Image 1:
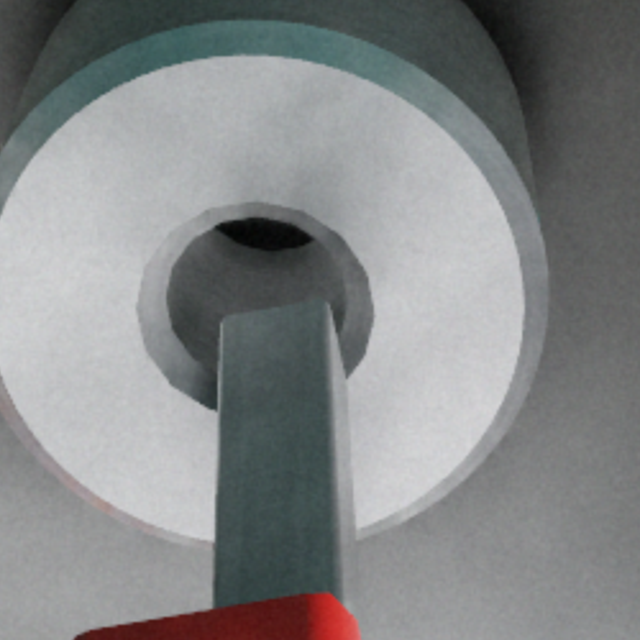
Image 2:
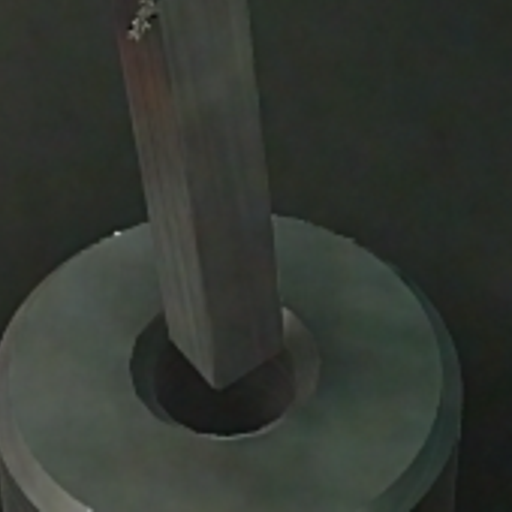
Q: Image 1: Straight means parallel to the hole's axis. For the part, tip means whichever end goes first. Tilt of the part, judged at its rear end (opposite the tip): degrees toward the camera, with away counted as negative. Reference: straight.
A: -6°
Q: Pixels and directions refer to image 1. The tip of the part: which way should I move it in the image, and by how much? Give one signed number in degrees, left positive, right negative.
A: -3°
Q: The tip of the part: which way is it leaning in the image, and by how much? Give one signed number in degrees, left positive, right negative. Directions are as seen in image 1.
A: 3°
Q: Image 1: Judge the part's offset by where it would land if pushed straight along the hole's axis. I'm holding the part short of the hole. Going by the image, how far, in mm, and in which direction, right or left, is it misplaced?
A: 2.4 mm, right
